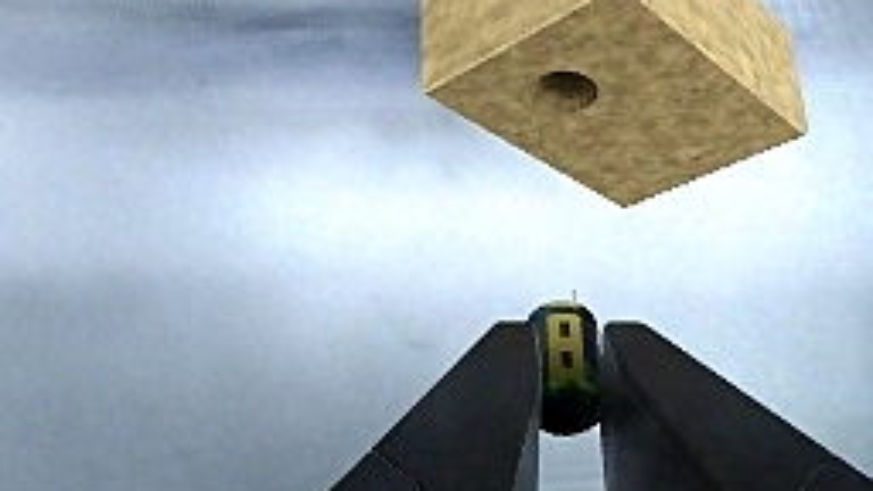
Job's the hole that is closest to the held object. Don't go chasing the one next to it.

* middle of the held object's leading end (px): x=559, y=302
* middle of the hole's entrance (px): x=560, y=93
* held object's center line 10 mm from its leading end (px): x=563, y=362
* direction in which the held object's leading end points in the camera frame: [0.01, -0.61, 0.79]
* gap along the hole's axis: 30.8 mm
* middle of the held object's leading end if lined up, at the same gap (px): x=575, y=310
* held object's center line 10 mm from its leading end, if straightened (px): x=564, y=384
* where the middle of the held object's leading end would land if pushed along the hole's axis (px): x=546, y=83
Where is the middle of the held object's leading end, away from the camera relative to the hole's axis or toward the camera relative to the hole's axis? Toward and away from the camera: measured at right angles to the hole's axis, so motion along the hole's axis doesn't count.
toward
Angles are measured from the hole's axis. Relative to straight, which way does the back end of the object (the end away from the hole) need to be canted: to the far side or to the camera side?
Far side
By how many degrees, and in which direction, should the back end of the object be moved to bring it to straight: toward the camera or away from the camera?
26°, away from the camera
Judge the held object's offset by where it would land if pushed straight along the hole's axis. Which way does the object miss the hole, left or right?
left
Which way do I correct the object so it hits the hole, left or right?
right
